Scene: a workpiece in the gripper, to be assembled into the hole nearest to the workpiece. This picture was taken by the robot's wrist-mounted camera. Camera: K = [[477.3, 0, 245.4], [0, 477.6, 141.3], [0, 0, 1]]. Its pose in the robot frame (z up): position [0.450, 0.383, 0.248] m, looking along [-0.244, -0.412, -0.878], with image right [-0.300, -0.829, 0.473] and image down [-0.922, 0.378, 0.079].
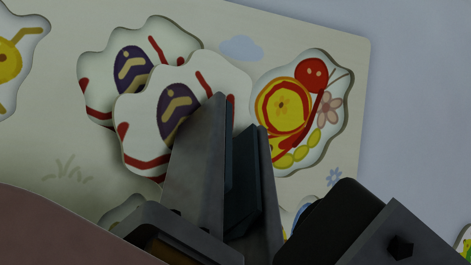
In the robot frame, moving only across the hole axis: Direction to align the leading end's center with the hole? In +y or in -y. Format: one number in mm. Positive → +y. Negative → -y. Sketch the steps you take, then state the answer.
Move down in the image ≈ -15.7 mm, along [-0.90, 0.43, 0.00]
Move away from the camera ≈ -7.7 mm, along [-0.43, -0.90, 0.00]
y: -15.7 × 0.43 + -7.7 × -0.9 = 0.2 mm
Answer: +0.2
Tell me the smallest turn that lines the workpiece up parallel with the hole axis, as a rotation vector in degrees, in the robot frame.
[1, 2, 0]
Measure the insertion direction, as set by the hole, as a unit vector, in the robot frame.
[0.00, 0.00, -1.00]
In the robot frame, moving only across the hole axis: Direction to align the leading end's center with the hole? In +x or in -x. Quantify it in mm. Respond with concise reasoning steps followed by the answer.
Move down in the image ≈ -15.7 mm, along [-0.90, 0.43, 0.00]
Move away from the camera ≈ -7.7 mm, along [-0.43, -0.90, 0.00]
x: -15.7 × -0.9 + -7.7 × -0.43 = 17.4 mm
Answer: +x, 17.4 mm
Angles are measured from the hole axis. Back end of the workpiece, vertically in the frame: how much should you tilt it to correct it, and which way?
2°, up
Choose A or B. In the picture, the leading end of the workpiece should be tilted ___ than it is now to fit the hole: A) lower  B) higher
A
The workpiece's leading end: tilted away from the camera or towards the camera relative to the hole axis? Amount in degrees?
0 deg
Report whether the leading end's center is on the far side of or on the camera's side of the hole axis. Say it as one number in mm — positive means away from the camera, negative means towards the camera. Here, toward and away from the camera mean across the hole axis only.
+7.7
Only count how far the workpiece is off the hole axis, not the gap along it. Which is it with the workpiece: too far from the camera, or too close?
Too far from the camera, 7.7 mm.
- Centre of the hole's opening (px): (155, 95)
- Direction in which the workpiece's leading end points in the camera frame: [-0.47, -0.11, 0.87]
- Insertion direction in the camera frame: [-0.47, -0.08, 0.88]
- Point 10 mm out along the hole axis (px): (163, 95)
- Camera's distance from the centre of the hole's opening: 20.7 cm
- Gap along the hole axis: 28.5 mm
